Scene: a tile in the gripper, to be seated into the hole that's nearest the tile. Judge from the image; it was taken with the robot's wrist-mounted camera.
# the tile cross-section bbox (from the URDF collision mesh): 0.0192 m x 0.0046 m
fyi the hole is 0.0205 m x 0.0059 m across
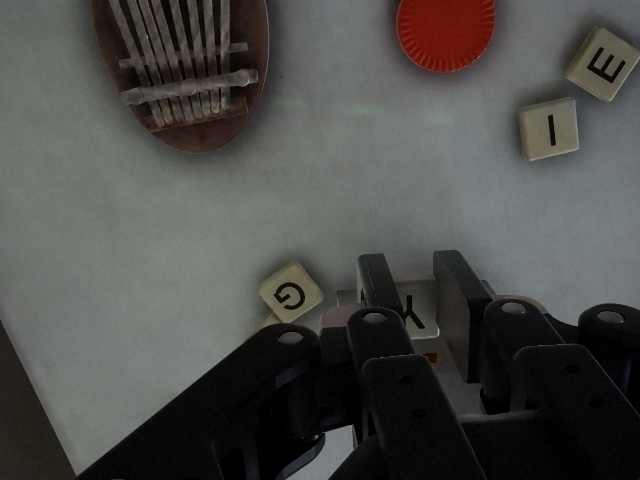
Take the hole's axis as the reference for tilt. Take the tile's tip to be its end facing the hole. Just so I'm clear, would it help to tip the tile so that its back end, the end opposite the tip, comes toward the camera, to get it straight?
No
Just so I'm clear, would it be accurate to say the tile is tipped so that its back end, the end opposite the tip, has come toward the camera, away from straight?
Yes
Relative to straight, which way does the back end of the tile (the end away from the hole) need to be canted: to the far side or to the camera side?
Far side
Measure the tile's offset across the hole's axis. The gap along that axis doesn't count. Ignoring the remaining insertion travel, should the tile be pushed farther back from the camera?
Yes.
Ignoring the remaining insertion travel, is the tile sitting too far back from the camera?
No.
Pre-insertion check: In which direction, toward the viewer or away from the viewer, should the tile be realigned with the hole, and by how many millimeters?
Away from the viewer, 2.7 mm
